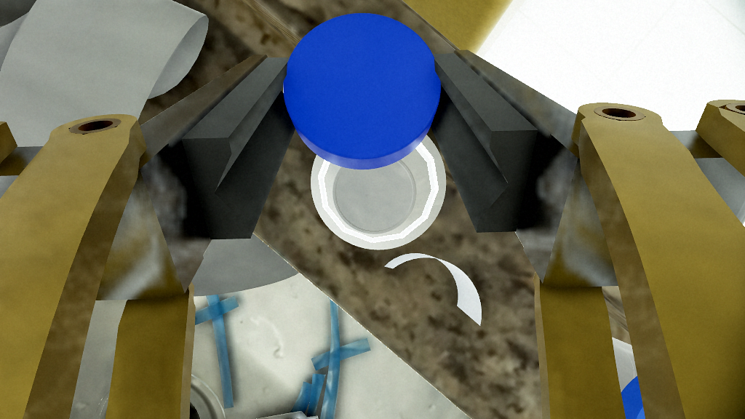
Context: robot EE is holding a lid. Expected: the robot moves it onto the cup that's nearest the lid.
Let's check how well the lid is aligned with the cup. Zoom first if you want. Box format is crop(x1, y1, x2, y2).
crop(220, 0, 560, 340)
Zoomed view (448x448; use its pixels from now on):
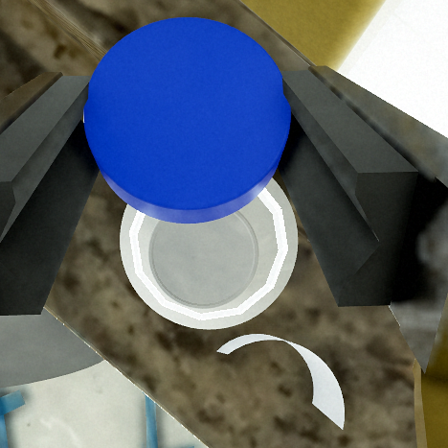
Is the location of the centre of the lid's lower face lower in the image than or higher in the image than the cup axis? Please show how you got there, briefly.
Bottom at (188, 130), cup at (208, 240)
Gap along the axis ≈ 6.5 mm
Pushed straight on, it lands at (188, 138)
Its miss has a component of 102.1 px up in the image
Scale that way ≈ 4.01 px/mm
Offset = 102.1 / 4.01 = 25.5 mm
So: higher
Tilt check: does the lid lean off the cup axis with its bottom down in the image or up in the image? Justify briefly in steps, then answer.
Bottom at (188, 130)
10 mm back along its center line: (187, 109)
If it were straight, that would be at (187, 116)
The difference has a component of 7.4 px up in the image
At about 4.58 px/mm, that's 7.4 / 4.58 = 1.6 mm
Its tail end leans asin(1.6 / 10) = 9° that way, so its bottom points down in the image
So: down
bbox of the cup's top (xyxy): [130, 162, 286, 319]
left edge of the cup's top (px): (129, 240)
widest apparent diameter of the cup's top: 160 px
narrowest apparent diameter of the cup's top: 155 px
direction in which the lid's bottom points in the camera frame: [-0.01, 0.18, 0.98]
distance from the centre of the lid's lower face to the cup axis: 26.0 mm
